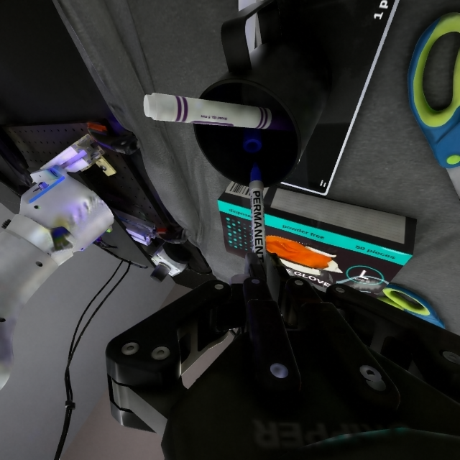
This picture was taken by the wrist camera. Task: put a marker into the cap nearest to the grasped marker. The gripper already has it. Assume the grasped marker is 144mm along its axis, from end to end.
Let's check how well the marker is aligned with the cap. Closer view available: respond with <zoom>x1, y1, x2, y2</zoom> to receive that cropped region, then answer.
<zoom>210, 130, 310, 230</zoom>
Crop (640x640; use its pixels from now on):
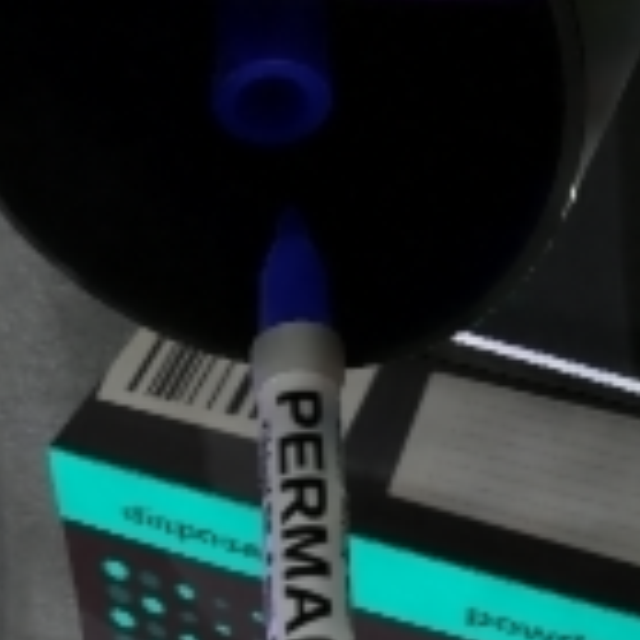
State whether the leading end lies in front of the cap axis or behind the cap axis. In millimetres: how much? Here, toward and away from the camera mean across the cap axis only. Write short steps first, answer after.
Leading end at (290, 208), cap at (271, 104)
Gap along the axis ≈ 15.7 mm
Pushed straight in, it lands at (288, 119)
Its miss has a component of 15.5 px away from the viewer
Scale that way ≈ 5.45 px/mm
Offset = 15.5 / 5.45 = 2.8 mm
=> Behind, 2.8 mm
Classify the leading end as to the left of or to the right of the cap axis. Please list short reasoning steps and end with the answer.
Leading end at (290, 208), cap at (271, 104)
Gap along the axis ≈ 15.7 mm
Pushed straight in, it lands at (288, 119)
Its miss has a component of 16.2 px to the right
Scale that way ≈ 7.43 px/mm
Offset = 16.2 / 7.43 = 2.2 mm
=> Right
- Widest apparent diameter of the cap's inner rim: 71 px
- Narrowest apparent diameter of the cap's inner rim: 52 px
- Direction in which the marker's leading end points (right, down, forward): [0.01, -0.89, 0.45]
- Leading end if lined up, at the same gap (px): (273, 194)
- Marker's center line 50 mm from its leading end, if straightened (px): (297, 537)
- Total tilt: 1°
